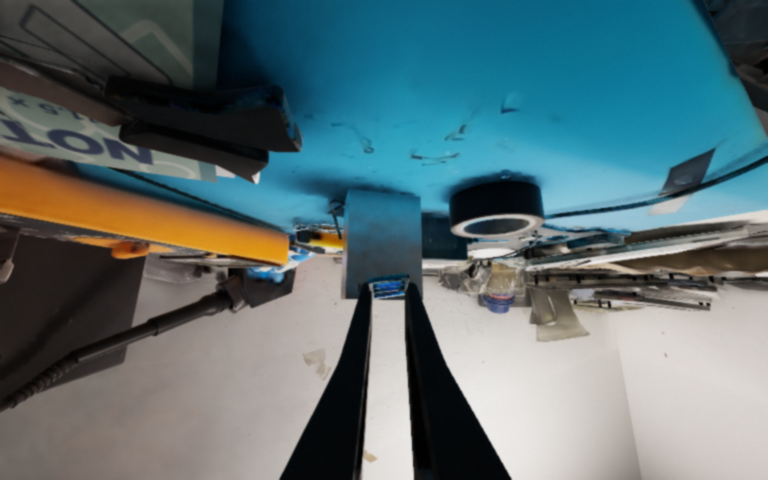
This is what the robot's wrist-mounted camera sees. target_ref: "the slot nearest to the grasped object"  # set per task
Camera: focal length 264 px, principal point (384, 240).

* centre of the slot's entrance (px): (377, 288)
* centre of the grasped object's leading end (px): (388, 295)
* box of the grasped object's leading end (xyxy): [370, 291, 406, 299]
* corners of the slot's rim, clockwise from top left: (359, 283), (394, 284), (394, 292), (359, 291)
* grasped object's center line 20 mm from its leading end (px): (393, 287)
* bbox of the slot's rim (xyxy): [359, 283, 394, 292]
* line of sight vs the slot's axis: 14 degrees
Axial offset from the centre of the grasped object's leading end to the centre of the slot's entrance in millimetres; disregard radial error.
Can't tell exactly when looking along the axis: probably 14 to 29 mm. A look from the side would help.
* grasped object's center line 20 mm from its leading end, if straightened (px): (402, 294)
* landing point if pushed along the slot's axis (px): (376, 295)
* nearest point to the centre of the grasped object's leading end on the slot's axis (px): (389, 286)
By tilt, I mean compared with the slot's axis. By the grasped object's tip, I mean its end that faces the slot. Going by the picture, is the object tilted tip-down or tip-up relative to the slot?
tip-down
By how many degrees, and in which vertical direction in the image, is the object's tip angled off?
8° down
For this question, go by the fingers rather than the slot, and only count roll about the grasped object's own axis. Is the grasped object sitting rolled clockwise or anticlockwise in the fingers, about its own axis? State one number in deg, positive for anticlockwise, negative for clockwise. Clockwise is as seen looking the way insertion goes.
8
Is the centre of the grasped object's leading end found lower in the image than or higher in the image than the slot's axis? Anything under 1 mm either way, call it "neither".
lower
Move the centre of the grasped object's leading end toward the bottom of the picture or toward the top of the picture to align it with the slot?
up
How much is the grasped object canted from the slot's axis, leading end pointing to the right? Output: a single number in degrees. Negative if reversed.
10
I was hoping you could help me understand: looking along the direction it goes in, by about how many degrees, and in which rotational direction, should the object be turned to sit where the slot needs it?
7° clockwise
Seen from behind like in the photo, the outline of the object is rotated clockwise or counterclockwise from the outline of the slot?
counterclockwise
